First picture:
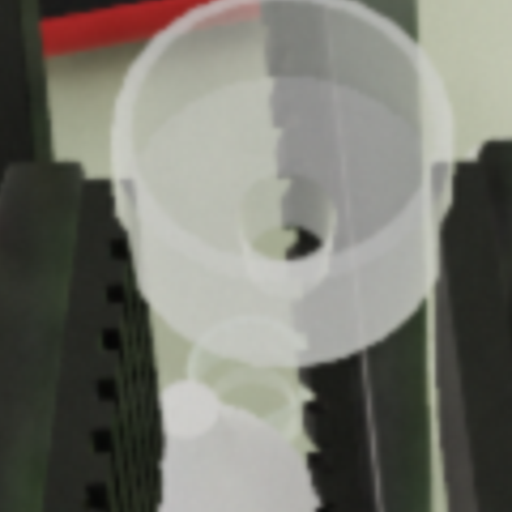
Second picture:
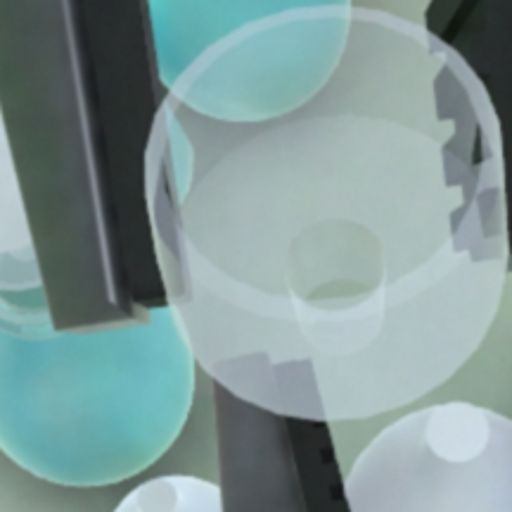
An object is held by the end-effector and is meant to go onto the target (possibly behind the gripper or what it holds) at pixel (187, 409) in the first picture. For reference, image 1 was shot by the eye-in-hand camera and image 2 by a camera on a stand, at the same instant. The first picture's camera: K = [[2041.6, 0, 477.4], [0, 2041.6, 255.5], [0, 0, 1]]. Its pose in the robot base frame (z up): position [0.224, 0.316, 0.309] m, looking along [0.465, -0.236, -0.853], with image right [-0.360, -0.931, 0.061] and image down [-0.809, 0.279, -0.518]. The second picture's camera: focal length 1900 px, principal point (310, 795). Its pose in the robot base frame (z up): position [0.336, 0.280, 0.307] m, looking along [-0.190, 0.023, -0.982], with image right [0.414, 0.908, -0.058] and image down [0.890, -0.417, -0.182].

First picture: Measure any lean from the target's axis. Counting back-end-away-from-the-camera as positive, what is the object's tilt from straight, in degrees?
-4.7 degrees
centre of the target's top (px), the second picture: (457, 431)
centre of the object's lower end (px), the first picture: (287, 261)
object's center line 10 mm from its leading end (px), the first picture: (285, 185)
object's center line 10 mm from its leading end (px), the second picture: (330, 227)
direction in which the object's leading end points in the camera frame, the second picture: [0.07, 0.26, 0.96]
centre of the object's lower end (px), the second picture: (340, 316)
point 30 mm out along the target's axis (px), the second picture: (466, 235)

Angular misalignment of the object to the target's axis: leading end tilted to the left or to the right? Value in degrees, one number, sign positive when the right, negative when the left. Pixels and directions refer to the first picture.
0.0
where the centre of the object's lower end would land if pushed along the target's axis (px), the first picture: (292, 410)
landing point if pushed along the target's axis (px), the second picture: (353, 441)

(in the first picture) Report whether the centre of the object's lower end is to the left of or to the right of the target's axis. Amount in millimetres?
7.5 mm right

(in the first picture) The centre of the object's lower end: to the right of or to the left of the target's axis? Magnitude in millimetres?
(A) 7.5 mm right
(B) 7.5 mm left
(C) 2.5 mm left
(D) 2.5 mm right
A
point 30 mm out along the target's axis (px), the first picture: (157, 180)
